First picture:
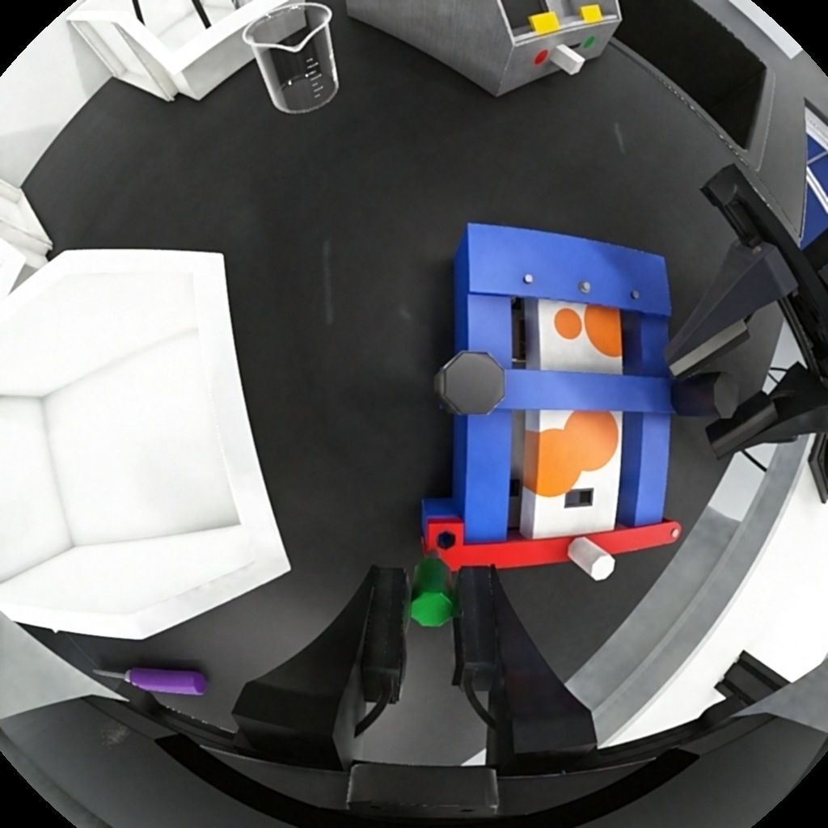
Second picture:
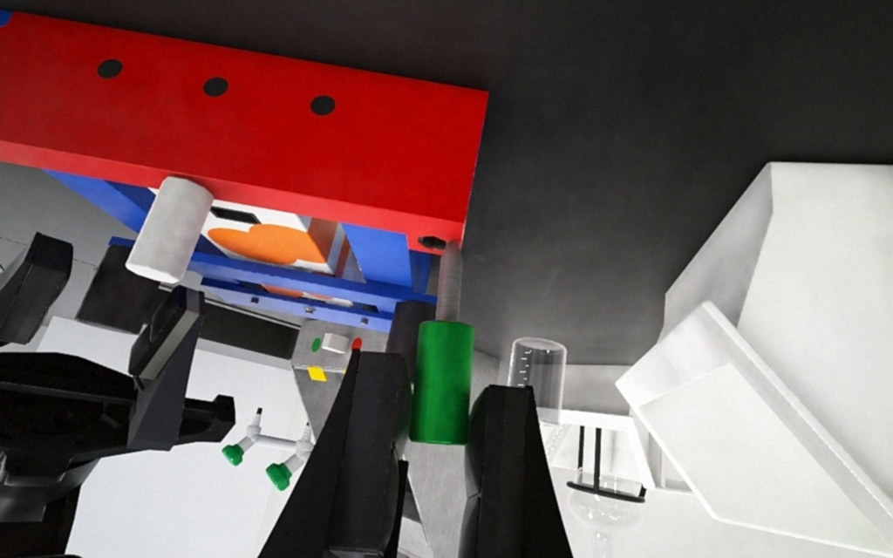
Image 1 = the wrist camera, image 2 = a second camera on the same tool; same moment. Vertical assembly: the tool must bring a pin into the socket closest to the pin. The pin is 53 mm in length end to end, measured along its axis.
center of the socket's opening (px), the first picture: (445, 540)
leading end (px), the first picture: (433, 550)
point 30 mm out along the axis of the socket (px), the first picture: (455, 566)
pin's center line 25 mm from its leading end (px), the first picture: (432, 574)
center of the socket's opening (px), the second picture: (433, 243)
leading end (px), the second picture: (453, 242)
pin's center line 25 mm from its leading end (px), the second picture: (446, 329)
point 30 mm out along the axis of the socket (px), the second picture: (412, 344)
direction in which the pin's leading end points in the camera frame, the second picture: [0.08, -0.94, 0.32]
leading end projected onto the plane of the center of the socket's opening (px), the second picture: (453, 240)
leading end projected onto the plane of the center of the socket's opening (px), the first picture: (433, 550)
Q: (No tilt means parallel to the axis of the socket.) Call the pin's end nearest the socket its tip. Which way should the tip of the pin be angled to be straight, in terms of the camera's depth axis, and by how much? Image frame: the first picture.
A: Toward the camera, 2°
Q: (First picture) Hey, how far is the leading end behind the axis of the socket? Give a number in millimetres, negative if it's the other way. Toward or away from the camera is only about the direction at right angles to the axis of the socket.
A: 3
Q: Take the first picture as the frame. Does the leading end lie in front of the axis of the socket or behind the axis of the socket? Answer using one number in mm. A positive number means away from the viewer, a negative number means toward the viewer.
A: 3
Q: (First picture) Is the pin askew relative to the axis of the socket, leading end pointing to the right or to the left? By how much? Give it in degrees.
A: 6° right
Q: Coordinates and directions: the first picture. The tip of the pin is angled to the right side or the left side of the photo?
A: It is angled to the right side.
